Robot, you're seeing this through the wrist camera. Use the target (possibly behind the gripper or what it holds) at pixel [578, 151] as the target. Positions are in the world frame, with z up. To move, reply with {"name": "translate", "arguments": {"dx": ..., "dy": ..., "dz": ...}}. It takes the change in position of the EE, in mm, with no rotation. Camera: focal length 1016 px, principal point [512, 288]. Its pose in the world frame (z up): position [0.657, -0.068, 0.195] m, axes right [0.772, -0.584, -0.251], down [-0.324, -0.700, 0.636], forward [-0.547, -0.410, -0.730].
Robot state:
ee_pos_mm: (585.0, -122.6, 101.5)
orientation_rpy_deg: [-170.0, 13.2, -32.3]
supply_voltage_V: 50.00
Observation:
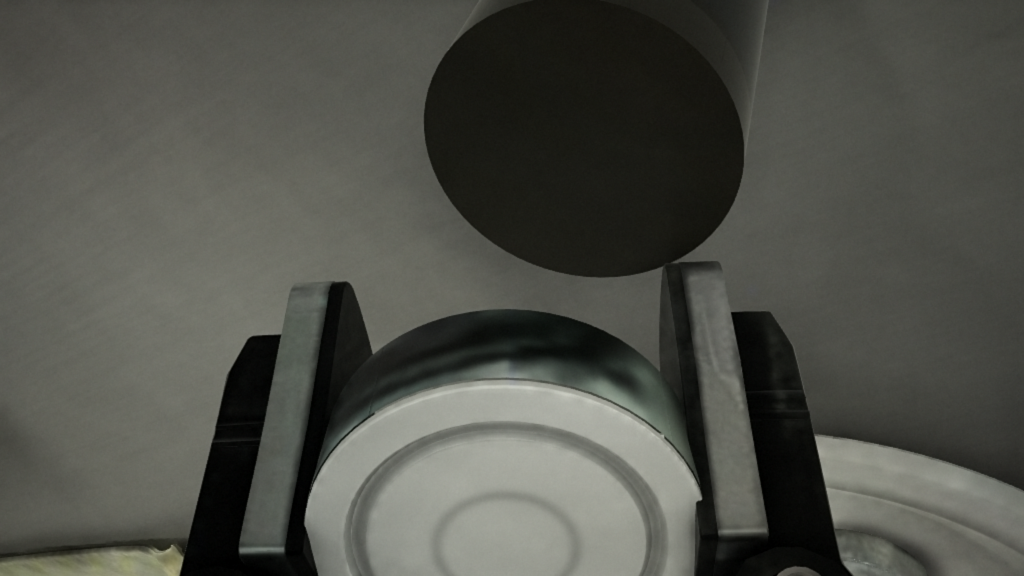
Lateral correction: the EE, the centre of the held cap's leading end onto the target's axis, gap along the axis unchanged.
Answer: {"name": "translate", "arguments": {"dx": 11.0, "dy": 14.9, "dz": 0.0}}
